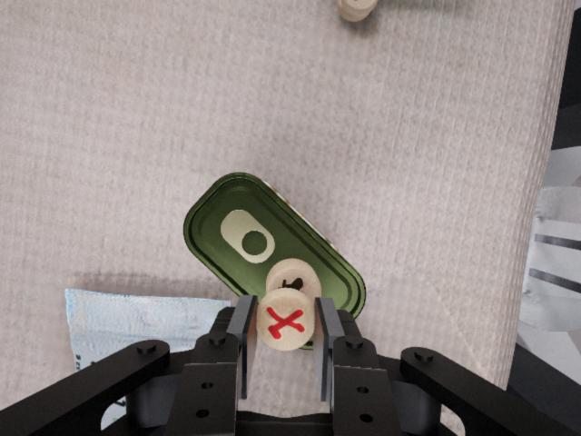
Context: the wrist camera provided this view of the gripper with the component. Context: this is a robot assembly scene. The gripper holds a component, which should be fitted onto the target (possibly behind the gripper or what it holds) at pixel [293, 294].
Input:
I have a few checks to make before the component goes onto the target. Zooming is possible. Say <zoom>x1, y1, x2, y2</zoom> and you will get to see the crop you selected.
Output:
<zoom>230, 240, 370, 380</zoom>
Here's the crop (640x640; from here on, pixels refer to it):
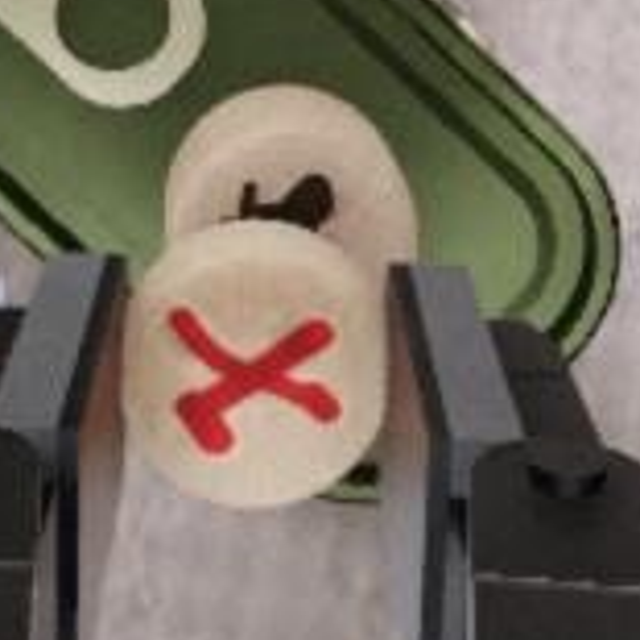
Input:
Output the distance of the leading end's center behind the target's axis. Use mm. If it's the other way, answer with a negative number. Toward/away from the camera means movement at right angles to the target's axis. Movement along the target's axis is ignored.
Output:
6.2
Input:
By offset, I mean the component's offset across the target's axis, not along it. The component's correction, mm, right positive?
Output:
3.6 mm
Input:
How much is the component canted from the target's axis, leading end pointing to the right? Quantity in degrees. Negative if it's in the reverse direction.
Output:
1
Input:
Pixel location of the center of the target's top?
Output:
[291, 249]
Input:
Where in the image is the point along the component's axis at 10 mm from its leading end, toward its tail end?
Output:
[253, 384]
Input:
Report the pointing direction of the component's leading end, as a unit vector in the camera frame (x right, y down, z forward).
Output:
[0.00, -0.15, 0.99]
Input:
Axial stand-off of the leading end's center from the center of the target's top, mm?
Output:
Can't tell exactly when looking along the axis: roughly 0 to 10 mm. A look from the side would help.
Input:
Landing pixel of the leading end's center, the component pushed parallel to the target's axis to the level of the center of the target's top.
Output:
[255, 314]
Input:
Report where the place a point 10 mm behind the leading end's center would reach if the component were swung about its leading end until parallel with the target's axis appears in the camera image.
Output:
[254, 375]
